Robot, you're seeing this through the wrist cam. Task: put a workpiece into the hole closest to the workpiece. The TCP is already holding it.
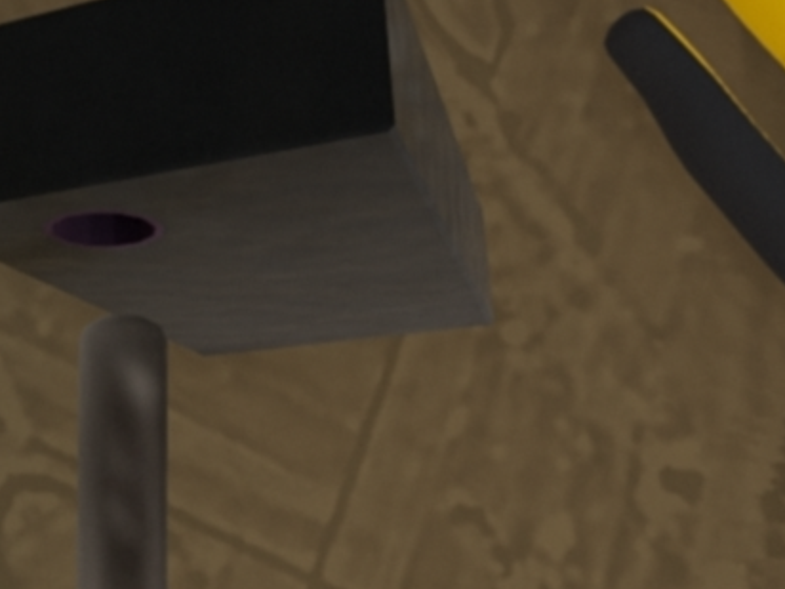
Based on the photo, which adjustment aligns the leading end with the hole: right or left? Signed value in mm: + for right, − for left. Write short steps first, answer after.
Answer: Leading end at (122, 313), hole at (103, 230)
Gap along the axis ≈ 11.1 mm
Pushed straight in, it lands at (121, 236)
Its miss has a component of 17.7 px right
Scale that way ≈ 7.26 px/mm
Offset = 17.7 / 7.26 = 2.4 mm
Answer: -2.4

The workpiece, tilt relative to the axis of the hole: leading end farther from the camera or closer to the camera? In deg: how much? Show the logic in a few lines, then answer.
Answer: If it were straight, the workpiece would be seen about 76° from end-on
It's seen about 83° from end-on
Its rear end leans 83 - 76 = 7° farther from the camera, so its leading end points closer to the camera
Answer: 7° closer

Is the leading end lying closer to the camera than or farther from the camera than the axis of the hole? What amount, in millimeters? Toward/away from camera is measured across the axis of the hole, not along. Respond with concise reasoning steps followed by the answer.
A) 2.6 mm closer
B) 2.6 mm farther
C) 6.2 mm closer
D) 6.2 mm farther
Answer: Leading end at (122, 313), hole at (103, 230)
Gap along the axis ≈ 11.1 mm
Pushed straight in, it lands at (121, 236)
Its miss has a component of 6.1 px farther from the camera
Scale that way ≈ 2.32 px/mm
Offset = 6.1 / 2.32 = 2.6 mm
Answer: B

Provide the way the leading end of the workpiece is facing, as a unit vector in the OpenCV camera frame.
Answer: [-0.02, -0.99, 0.12]

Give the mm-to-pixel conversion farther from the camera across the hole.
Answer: 2.4

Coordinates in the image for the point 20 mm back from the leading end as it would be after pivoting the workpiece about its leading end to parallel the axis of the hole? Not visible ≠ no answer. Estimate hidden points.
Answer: (124, 460)
